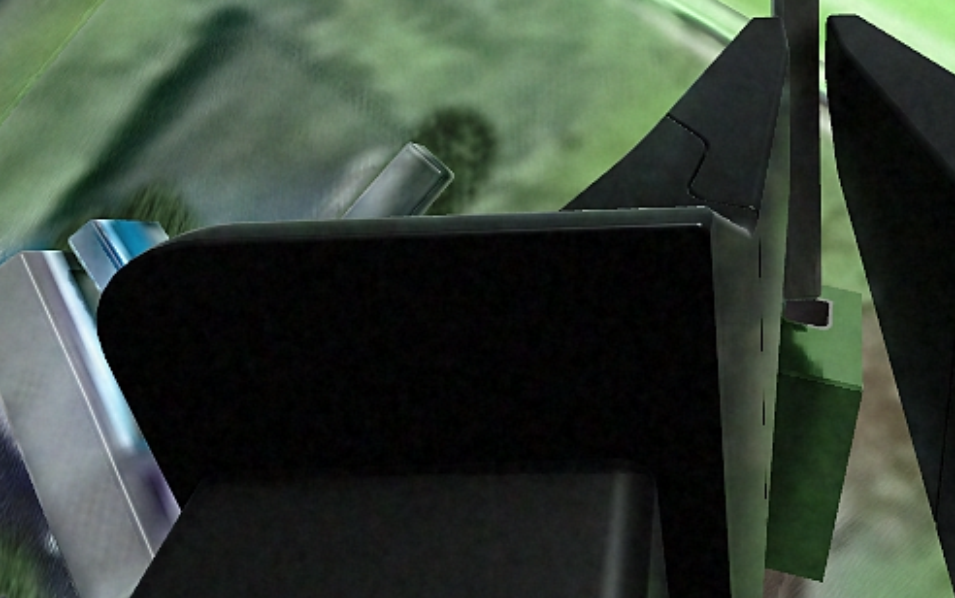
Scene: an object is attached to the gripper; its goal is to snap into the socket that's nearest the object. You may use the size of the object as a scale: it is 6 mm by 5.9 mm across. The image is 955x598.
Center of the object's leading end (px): (800, 291)
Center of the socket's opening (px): (807, 310)
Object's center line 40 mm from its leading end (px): (795, 33)
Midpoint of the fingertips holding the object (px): (796, 52)
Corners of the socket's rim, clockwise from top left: (787, 293), (829, 302), (828, 328), (783, 318)
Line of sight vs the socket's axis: 55.8°
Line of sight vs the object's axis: 55.2°
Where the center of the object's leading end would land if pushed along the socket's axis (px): (794, 322)
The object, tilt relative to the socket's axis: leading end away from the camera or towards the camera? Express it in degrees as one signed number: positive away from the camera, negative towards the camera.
+2.4
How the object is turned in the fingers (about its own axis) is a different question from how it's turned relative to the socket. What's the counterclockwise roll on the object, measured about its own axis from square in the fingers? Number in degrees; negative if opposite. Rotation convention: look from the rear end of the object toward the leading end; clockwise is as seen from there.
+3.1
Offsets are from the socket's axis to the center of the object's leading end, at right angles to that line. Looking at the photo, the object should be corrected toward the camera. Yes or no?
No
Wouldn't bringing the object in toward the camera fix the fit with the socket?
No
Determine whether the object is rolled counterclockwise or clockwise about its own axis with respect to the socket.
Counterclockwise
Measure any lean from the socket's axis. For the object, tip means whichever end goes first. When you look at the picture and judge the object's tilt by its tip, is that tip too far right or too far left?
The tip is too far right.
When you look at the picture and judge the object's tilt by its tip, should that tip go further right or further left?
The tip should go further left.
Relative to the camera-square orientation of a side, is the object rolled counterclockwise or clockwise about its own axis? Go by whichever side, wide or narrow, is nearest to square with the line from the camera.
Counterclockwise
